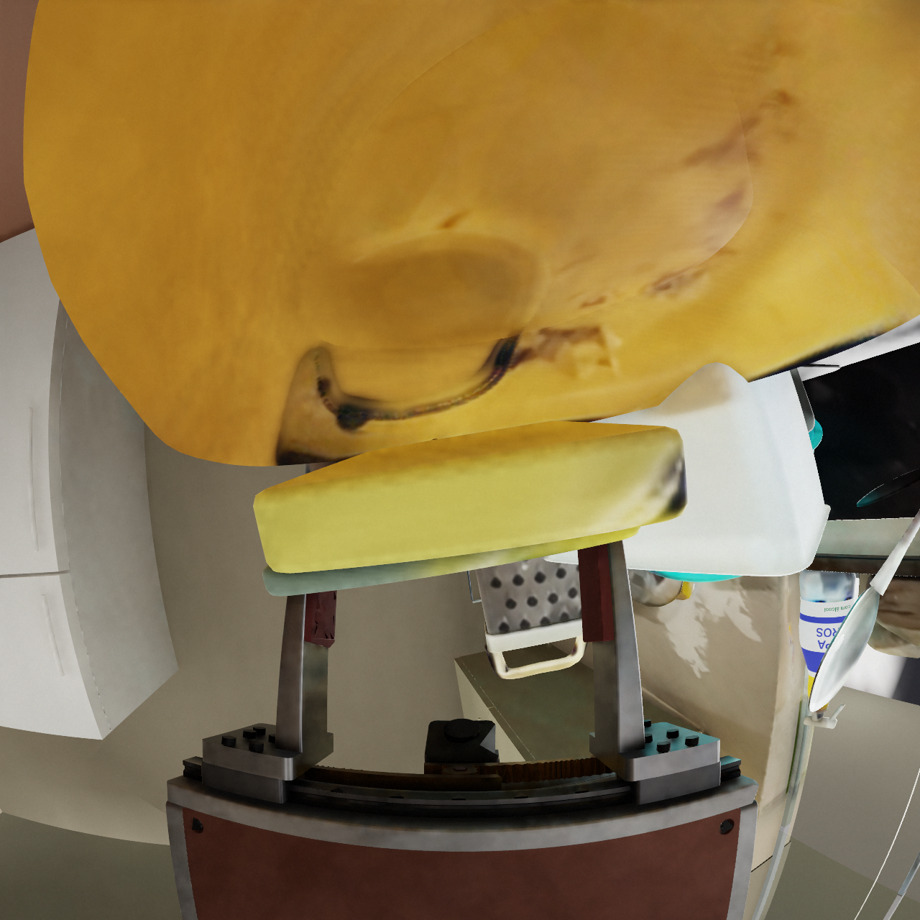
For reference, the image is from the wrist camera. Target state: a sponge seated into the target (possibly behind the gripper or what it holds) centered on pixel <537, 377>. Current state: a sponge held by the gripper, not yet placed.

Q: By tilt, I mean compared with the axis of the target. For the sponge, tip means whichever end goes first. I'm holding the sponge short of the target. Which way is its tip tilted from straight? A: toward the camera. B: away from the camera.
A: A

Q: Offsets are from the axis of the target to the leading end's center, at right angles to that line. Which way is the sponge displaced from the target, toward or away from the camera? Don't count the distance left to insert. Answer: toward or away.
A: away

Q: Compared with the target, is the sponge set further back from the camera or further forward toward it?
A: Further back

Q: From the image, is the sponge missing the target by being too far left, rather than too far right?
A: Yes

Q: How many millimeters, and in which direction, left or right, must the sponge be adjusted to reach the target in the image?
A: 24.2 mm, right
